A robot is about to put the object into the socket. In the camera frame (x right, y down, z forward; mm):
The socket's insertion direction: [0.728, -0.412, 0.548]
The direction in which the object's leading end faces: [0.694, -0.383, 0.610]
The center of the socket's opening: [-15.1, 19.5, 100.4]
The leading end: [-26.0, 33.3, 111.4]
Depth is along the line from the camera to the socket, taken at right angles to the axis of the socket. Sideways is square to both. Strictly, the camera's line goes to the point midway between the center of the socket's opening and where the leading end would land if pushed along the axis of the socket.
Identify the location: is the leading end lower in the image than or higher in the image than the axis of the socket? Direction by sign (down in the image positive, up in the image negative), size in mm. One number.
4.5
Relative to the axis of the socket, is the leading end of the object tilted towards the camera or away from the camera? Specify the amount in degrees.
away, 4 degrees
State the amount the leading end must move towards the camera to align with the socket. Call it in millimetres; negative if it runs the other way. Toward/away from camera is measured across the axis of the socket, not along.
18.8
